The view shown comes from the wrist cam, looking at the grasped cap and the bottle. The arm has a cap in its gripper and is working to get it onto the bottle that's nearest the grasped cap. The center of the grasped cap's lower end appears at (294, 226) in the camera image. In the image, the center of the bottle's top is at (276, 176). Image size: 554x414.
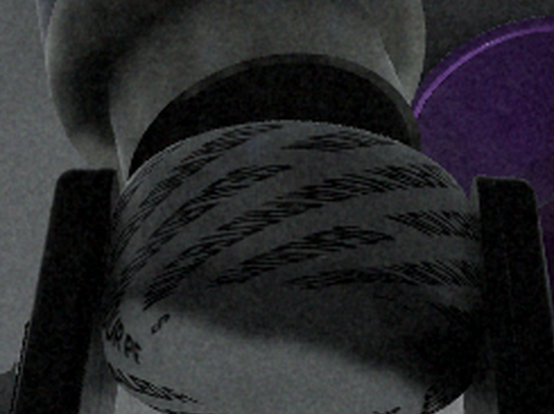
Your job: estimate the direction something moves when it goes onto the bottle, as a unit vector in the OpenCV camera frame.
[-0.20, -0.64, 0.75]
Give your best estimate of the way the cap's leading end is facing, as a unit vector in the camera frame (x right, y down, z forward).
[0.04, -0.82, 0.57]
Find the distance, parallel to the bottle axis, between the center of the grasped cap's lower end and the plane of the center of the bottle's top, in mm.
8.3 mm
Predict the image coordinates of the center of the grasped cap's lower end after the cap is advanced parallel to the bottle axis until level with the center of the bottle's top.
(279, 177)
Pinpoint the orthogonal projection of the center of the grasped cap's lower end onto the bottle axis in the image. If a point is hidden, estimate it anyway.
(292, 224)
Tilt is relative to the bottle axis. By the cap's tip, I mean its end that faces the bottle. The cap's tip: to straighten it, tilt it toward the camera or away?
Away, by 11.7°.
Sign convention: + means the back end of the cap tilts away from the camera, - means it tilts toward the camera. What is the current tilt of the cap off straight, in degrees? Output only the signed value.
+11.7
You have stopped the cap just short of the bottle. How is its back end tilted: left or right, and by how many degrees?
Left, 16.4°
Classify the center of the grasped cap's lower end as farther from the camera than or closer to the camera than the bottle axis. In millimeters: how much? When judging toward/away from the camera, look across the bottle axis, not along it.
farther, 0.3 mm
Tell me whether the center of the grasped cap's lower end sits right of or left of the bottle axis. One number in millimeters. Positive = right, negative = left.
+0.2
